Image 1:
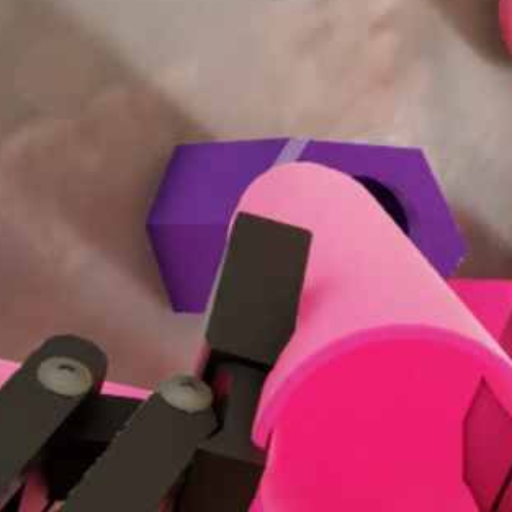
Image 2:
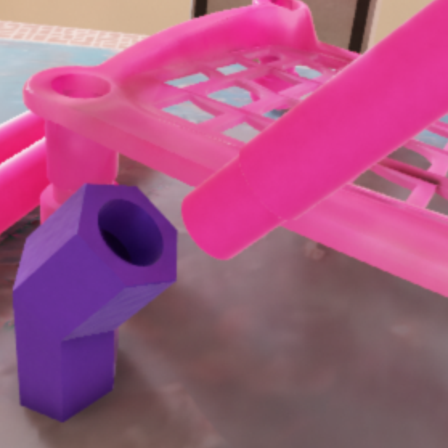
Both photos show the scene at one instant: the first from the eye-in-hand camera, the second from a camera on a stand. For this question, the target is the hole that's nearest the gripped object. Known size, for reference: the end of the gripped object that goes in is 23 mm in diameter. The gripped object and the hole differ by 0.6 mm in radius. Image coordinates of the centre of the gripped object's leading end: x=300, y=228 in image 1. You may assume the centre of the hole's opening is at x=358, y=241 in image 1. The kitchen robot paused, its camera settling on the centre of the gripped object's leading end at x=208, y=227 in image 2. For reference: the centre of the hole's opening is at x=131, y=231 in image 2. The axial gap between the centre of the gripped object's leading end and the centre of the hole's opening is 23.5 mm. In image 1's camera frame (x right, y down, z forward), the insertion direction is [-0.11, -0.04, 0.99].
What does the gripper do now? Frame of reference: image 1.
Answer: Tilt the gripped object's back end 4 degrees right and 4 degrees up in the image, pivoting on its leading end. Shift the gripped object 13.4 mm right and 4.0 mm down in the image. Then guide it straight in.
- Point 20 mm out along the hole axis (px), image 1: x=375, y=249
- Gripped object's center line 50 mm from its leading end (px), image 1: x=318, y=270
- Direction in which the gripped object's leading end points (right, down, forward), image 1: [-0.04, -0.11, 0.99]
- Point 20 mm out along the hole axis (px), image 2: x=173, y=195
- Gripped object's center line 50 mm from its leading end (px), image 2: x=340, y=130
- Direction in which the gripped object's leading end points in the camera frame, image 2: [-0.77, 0.57, 0.28]
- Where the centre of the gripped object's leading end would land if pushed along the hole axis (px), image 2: x=157, y=268
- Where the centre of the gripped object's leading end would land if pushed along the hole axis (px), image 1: x=286, y=220
